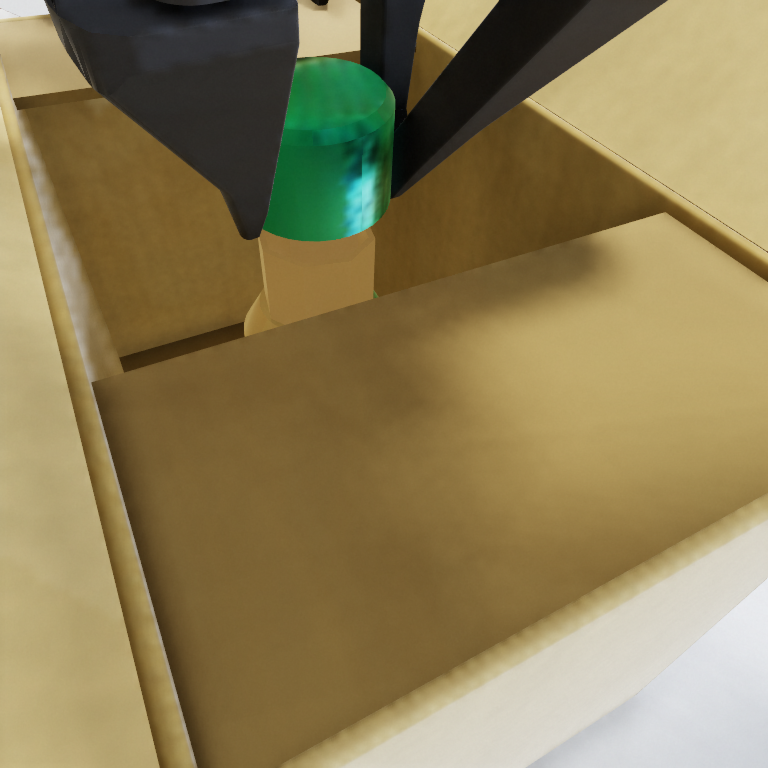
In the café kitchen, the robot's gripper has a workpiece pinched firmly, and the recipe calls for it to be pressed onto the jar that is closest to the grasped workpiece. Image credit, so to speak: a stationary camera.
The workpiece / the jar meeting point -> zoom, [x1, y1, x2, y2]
[140, 0, 430, 290]
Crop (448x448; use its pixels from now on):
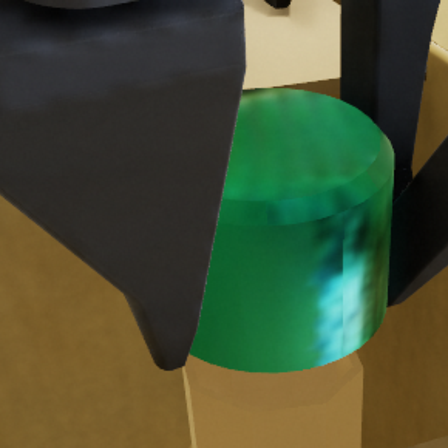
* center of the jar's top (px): (271,357)
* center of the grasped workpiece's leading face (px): (273,301)
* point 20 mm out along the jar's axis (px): (265,224)
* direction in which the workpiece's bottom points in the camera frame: [-0.02, 0.61, 0.79]
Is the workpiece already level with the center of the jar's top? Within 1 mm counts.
no
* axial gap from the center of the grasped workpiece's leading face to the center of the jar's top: 7.6 mm
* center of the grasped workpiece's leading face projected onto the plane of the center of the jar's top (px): (275,348)
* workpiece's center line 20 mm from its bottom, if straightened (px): (268,156)
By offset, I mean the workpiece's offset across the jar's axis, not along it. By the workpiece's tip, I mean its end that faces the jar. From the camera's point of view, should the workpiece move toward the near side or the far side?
Toward the near side.
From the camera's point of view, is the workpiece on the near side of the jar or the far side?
The far side.
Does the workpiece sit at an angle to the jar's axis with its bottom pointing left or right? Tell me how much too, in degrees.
right, 2 degrees
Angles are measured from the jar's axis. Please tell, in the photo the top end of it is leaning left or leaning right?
left
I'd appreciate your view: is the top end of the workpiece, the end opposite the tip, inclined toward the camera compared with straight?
Yes
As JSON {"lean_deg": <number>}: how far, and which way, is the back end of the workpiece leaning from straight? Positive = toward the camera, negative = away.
{"lean_deg": 5}
